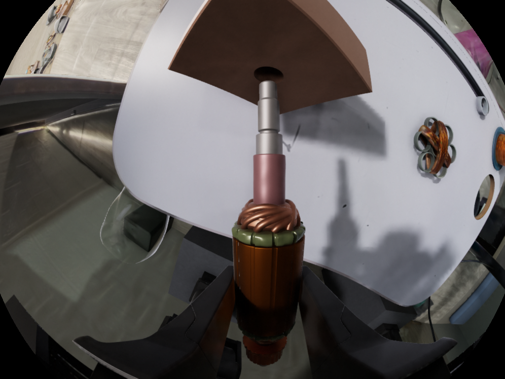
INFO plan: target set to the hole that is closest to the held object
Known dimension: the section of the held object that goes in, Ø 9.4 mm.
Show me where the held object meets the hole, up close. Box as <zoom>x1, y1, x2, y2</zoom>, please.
<zoom>210, 0, 370, 160</zoom>
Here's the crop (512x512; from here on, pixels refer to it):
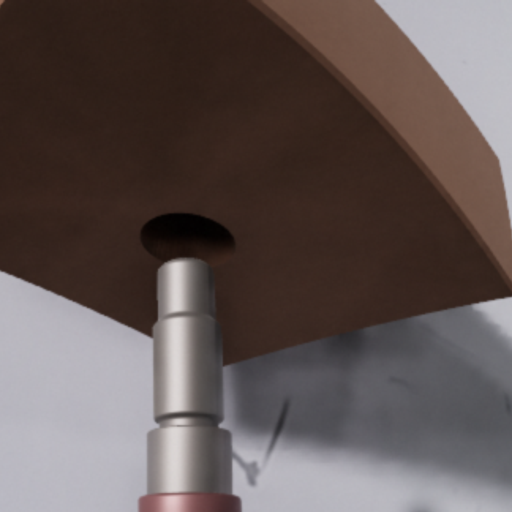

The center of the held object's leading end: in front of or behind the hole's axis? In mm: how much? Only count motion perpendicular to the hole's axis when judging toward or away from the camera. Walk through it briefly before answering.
Leading end at (185, 267), hole at (187, 242)
Gap along the axis ≈ 8.1 mm
Pushed straight in, it lands at (192, 224)
Its miss has a component of 18.0 px toward the viewer
Scale that way ≈ 3.83 px/mm
Offset = 18.0 / 3.83 = 4.7 mm
Final answer: in front, 4.7 mm

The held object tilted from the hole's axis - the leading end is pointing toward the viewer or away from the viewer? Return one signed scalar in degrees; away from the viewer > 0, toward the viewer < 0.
-7

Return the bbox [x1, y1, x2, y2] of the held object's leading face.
[157, 254, 213, 278]

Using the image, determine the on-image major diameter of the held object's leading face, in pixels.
56 px

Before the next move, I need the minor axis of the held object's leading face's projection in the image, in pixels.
24 px

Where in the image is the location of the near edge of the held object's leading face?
(188, 254)

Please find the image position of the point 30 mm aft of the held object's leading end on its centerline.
(189, 473)

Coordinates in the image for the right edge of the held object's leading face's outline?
(213, 268)

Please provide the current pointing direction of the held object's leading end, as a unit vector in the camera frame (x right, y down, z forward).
[0.00, -1.00, -0.10]

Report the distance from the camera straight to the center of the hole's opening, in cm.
9.7 cm
